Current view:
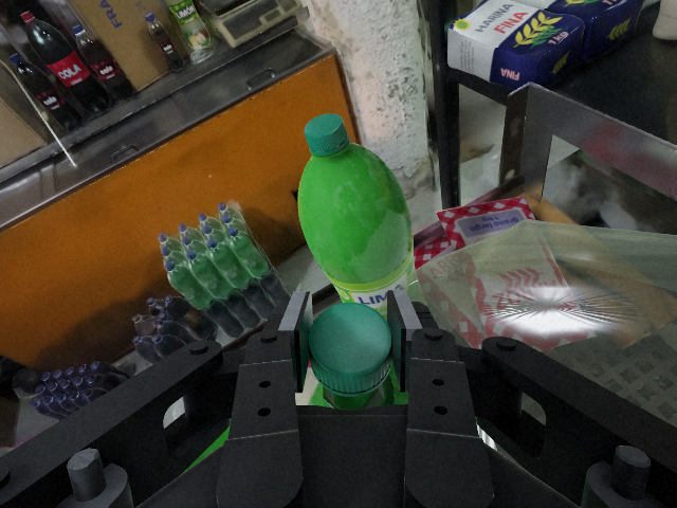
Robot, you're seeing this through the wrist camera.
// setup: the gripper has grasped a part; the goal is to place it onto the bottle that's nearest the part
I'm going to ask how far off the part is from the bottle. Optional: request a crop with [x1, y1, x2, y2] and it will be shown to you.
[270, 260, 430, 420]
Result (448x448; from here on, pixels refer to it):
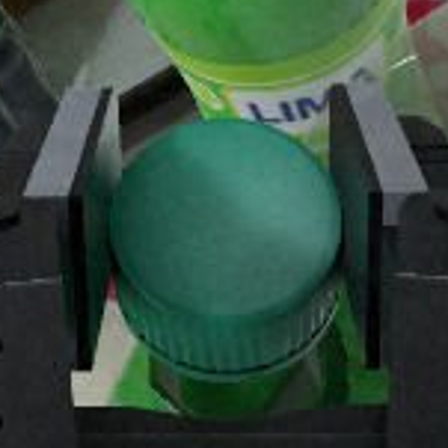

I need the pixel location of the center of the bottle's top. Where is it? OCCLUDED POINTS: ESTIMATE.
[224, 340]

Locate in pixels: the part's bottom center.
[227, 270]

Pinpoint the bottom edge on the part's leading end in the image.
[229, 383]

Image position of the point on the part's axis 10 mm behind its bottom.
[225, 236]

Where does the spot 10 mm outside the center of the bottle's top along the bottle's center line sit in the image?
[207, 315]

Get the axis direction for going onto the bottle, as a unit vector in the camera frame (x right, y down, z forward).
[0.27, 0.61, 0.75]

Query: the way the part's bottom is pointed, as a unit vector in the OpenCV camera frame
[0.04, 0.65, 0.76]

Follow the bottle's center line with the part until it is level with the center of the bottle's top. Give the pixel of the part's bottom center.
[257, 322]

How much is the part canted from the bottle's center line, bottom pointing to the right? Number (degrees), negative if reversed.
-13

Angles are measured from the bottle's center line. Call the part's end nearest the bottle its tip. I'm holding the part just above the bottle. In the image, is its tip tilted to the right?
No

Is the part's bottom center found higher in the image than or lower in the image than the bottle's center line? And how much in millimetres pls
higher, 2.3 mm

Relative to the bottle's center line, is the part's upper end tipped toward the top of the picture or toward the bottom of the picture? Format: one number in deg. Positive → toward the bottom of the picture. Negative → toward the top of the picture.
-1
